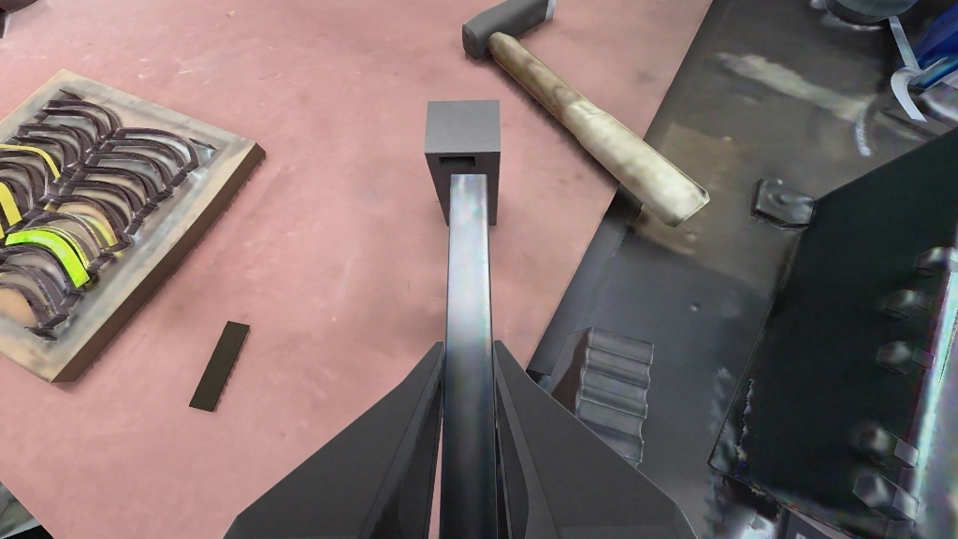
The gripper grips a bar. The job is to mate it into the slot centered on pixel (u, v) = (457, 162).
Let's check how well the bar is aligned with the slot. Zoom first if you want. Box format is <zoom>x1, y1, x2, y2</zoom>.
<zoom>390, 110, 610, 330</zoom>
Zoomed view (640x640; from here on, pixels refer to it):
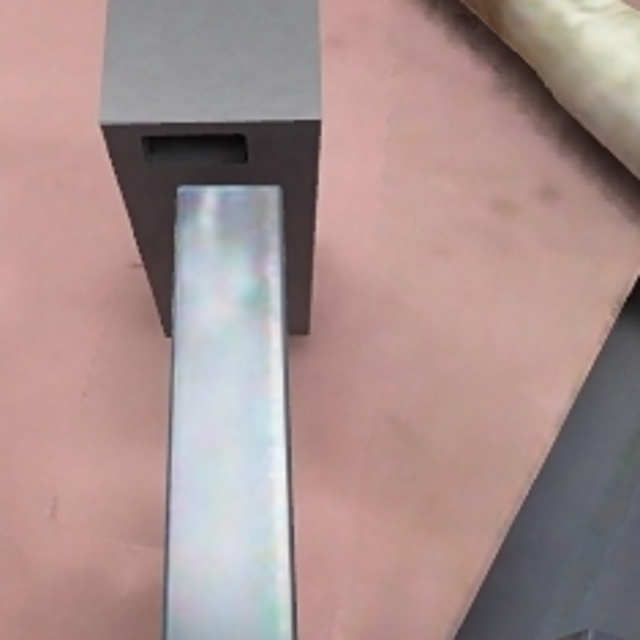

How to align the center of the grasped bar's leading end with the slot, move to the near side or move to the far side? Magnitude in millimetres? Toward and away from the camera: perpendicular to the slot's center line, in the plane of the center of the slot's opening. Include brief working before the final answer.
Leading end at (230, 197), slot at (195, 150)
Gap along the axis ≈ 13.8 mm
Pushed straight in, it lands at (231, 136)
Its miss has a component of 15.4 px to the near side
Scale that way ≈ 3.45 px/mm
Offset = 15.4 / 3.45 = 4.5 mm
So: far side, 4.5 mm

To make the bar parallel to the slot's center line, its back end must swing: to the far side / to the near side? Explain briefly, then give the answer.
If it were straight, the bar would be seen about 54° from end-on
It's seen about 48° from end-on
Its back end leans 54 - 48 = 6° to the near side, so its leading end points to the far side
So: far side
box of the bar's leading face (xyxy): [176, 181, 283, 212]
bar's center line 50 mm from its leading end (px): (230, 436)
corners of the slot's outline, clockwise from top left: (139, 135), (246, 133), (248, 164), (147, 165)
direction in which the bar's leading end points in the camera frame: [-0.01, -0.91, 0.41]
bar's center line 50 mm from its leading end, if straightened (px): (226, 448)
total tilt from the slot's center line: 6 deg
